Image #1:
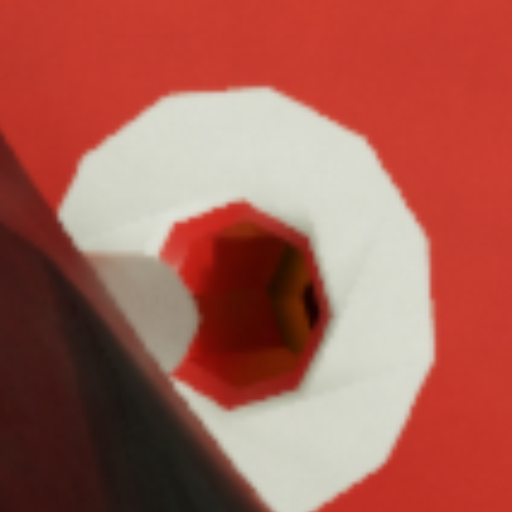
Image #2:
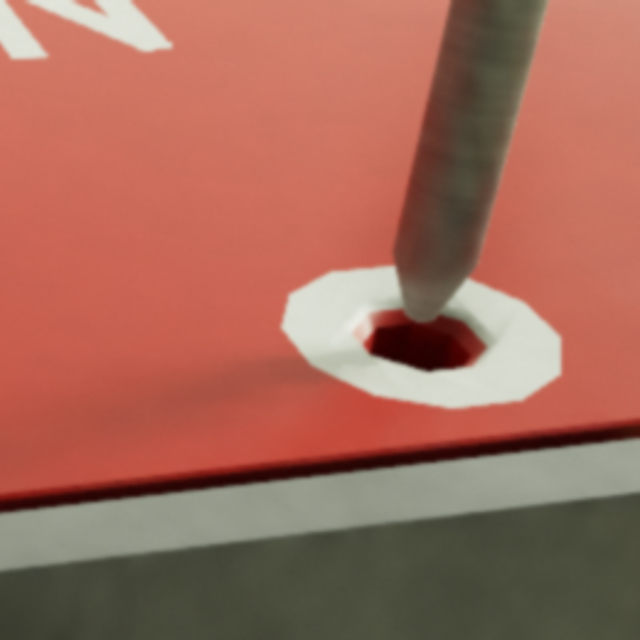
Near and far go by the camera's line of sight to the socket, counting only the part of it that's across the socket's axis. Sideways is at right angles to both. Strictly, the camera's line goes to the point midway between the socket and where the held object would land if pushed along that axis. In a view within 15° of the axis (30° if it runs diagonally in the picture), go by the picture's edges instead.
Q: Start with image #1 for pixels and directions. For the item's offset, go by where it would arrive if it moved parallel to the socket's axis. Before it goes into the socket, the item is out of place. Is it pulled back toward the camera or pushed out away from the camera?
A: Pushed out
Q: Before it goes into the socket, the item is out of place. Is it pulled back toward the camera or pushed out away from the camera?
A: Pushed out
